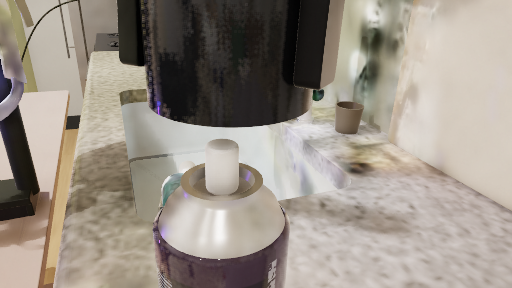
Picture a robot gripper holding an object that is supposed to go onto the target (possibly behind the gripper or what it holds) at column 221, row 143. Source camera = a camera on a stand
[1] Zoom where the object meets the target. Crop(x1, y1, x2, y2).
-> crop(70, 0, 300, 230)
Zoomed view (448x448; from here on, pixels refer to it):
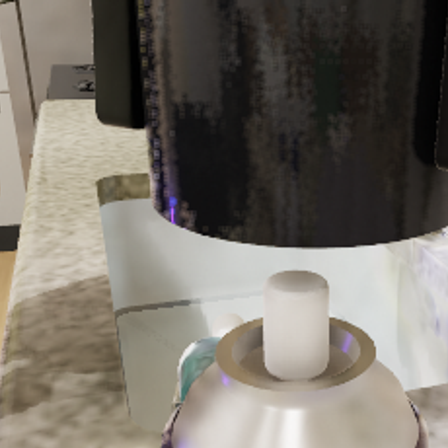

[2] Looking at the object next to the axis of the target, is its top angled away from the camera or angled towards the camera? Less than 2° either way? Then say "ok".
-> ok

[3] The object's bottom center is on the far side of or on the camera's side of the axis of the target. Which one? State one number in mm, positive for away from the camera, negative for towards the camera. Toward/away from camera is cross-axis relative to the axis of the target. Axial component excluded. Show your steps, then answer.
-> Bottom at (313, 193), target at (295, 280)
Gap along the axis ≈ 17.1 mm
Pushed straight on, it lands at (313, 286)
Its miss has a component of 6.4 px towards the camera
Scale that way ≈ 2.27 px/mm
Offset = 6.4 / 2.27 = 2.8 mm
Answer: -2.8
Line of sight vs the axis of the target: 66°
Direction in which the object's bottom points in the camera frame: [-0.03, 0.92, 0.40]
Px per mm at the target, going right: 5.6
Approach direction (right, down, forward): [-0.03, 0.92, 0.40]
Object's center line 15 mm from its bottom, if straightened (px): (313, 101)
